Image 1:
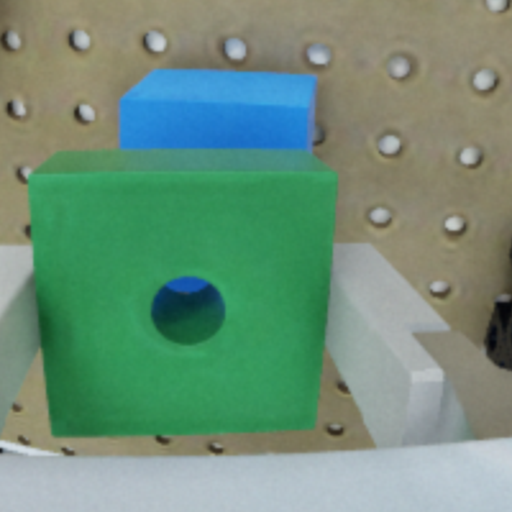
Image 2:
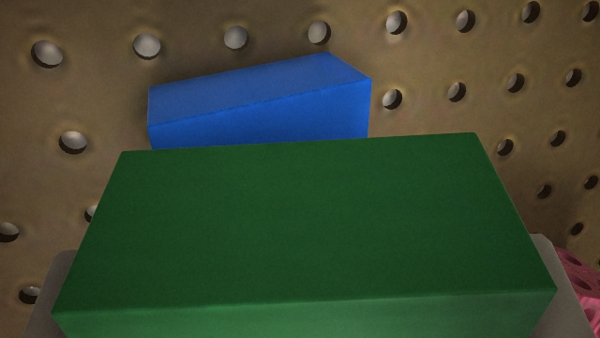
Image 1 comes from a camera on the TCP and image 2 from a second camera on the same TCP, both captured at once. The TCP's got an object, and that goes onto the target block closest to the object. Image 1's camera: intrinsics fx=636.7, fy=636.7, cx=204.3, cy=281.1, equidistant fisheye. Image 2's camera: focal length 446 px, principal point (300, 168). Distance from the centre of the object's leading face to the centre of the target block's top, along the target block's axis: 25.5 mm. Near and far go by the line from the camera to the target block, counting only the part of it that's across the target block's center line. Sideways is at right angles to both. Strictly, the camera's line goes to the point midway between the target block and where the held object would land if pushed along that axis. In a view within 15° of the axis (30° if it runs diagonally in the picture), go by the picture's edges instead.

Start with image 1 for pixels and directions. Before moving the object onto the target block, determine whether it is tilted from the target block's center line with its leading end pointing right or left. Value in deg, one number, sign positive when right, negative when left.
-8.4
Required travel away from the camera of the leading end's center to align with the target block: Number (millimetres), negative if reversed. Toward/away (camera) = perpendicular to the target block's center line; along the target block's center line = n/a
-4
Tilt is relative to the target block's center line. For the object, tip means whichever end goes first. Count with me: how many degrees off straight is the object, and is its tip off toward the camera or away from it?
18.9 degrees, away from the camera.
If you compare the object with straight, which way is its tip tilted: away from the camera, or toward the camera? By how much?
Away from the camera, 18.9 degrees
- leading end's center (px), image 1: (182, 267)
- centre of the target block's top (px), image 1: (204, 206)
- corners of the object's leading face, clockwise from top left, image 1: (54, 150), (307, 149), (294, 371), (70, 373)
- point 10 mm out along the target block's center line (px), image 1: (196, 222)
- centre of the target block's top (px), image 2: (275, 207)
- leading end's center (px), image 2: (300, 250)
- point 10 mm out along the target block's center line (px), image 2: (284, 228)
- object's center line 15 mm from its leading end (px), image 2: (302, 313)
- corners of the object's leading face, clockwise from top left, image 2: (115, 145), (476, 131), (422, 319), (186, 327)
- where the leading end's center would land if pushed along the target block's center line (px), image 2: (273, 192)
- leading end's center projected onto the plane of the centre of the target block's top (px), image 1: (204, 221)
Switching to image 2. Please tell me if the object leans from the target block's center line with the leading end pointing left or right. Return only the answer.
right
